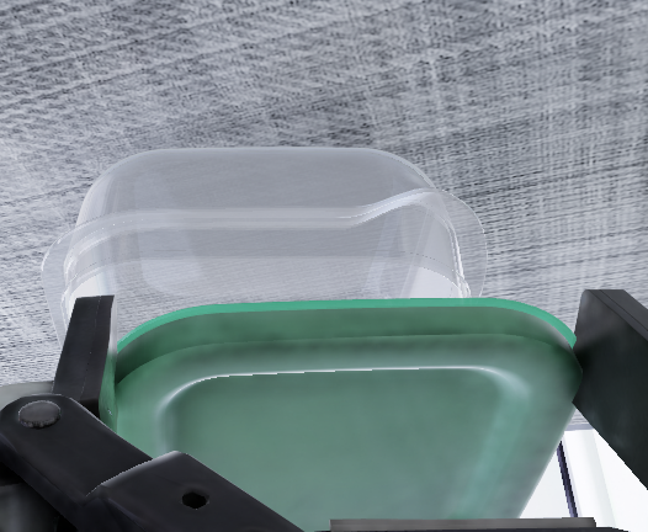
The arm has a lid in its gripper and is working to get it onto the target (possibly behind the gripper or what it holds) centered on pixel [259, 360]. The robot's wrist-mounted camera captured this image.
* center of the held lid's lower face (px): [325, 446]
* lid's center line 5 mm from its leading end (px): [328, 467]
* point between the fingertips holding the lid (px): [332, 314]
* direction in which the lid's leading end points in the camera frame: [-0.01, -0.71, 0.70]
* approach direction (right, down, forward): [0.02, -0.84, 0.54]
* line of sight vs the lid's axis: 58°
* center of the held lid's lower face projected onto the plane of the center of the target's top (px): [318, 357]

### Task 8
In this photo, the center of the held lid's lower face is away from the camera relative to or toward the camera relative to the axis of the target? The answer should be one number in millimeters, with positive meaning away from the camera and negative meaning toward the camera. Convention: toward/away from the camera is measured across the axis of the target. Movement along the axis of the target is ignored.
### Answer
0

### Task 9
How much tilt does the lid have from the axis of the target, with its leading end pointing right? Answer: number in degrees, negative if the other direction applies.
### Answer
-3

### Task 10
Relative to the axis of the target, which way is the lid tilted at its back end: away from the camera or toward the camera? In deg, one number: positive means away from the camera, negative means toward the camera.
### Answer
-12
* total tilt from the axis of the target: 12°
